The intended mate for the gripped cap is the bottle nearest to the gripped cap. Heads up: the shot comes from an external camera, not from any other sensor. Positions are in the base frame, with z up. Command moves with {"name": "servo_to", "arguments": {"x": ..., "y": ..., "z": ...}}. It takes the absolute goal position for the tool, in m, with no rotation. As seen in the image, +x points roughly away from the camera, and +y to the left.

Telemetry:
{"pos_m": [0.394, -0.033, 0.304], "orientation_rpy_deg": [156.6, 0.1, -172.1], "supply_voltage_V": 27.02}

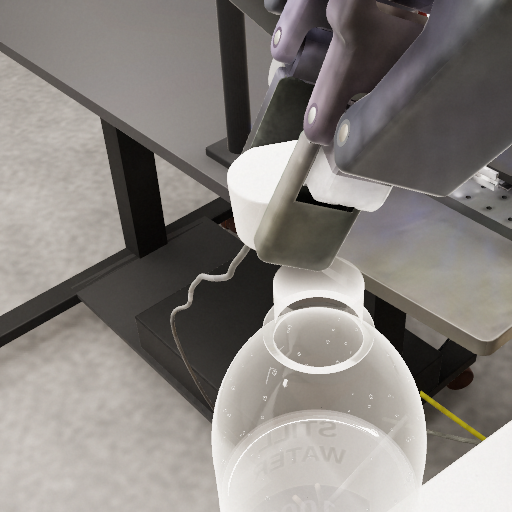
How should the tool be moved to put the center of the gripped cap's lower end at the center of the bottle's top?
{"name": "servo_to", "arguments": {"x": 0.381, "y": -0.041, "z": 0.274}}

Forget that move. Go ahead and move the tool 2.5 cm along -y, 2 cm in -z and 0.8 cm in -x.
{"name": "servo_to", "arguments": {"x": 0.386, "y": -0.058, "z": 0.284}}

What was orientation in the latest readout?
[156.6, 0.1, -172.1]
